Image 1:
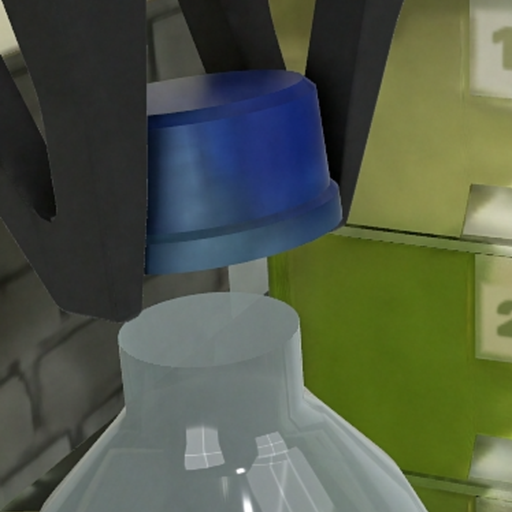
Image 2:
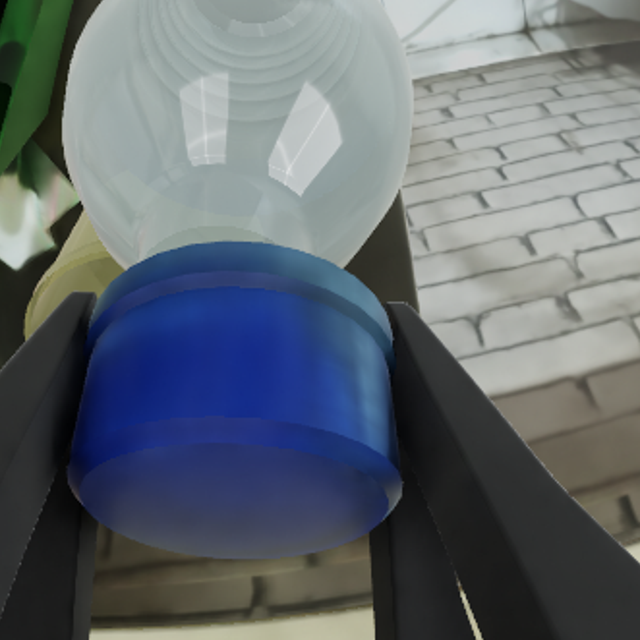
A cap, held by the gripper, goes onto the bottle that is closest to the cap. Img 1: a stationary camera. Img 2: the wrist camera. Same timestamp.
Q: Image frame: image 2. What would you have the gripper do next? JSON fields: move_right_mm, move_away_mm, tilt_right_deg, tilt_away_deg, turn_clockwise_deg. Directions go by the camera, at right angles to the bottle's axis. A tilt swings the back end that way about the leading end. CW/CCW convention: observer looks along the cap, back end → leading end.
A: {"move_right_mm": -3.1, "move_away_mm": 6.9, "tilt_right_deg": 0, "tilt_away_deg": -8, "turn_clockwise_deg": 0}
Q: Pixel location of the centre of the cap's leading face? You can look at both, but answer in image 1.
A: x=214, y=233
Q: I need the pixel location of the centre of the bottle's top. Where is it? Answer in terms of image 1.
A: x=209, y=327
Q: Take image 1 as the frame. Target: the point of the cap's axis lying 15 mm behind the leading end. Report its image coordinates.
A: x=196, y=128
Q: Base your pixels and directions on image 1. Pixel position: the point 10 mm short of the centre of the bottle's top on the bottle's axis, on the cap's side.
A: x=204, y=264
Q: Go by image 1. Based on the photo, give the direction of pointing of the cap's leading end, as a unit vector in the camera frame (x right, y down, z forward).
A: [0.11, 0.97, 0.23]
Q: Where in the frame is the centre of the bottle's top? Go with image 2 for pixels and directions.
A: x=219, y=300
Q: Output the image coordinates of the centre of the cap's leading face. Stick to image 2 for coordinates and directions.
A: x=240, y=353
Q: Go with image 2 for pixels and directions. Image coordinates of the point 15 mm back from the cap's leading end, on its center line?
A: x=235, y=469
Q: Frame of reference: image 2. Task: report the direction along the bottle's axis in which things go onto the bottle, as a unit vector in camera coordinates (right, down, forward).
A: [-0.02, -0.65, 0.76]
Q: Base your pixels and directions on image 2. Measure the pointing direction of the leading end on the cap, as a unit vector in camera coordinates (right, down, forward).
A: [-0.01, -0.75, 0.66]
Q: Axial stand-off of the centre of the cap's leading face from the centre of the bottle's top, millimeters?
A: 17 mm
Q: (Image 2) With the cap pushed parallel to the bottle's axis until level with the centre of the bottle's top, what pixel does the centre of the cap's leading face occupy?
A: x=243, y=264
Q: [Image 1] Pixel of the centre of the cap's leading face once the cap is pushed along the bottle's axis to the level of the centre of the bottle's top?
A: x=223, y=347
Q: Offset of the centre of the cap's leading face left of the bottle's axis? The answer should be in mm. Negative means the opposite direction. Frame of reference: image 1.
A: -2
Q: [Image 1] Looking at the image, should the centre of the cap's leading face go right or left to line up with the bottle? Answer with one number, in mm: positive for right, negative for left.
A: -2
